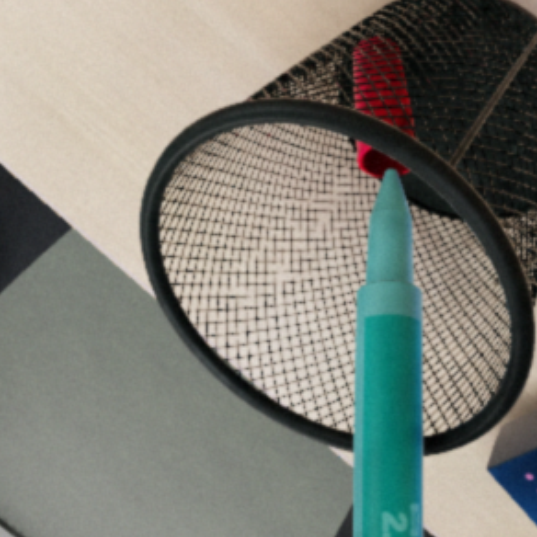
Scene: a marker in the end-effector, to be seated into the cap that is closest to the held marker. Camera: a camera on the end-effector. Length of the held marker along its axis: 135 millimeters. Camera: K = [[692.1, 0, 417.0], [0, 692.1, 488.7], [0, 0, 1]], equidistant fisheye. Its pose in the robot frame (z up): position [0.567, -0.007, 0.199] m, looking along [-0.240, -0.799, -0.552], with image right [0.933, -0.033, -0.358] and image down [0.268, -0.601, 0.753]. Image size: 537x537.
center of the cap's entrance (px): (388, 160)
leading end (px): (391, 170)
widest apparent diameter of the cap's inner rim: 53 px
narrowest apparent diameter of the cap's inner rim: 32 px
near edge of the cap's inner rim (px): (386, 143)
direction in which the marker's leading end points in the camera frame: [0.00, -0.99, 0.10]
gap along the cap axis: 3.3 mm
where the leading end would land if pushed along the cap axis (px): (390, 161)
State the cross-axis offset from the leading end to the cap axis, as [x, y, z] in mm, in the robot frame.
[-0.2, 0.4, 0.3]
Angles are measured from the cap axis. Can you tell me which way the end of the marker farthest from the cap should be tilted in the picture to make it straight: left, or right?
Right
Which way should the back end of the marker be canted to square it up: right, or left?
It should be canted right.
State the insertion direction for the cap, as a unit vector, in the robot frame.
[-0.41, 0.43, -0.80]
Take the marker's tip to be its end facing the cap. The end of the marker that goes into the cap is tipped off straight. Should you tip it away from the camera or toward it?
away
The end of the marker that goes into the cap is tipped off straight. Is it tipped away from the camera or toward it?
toward
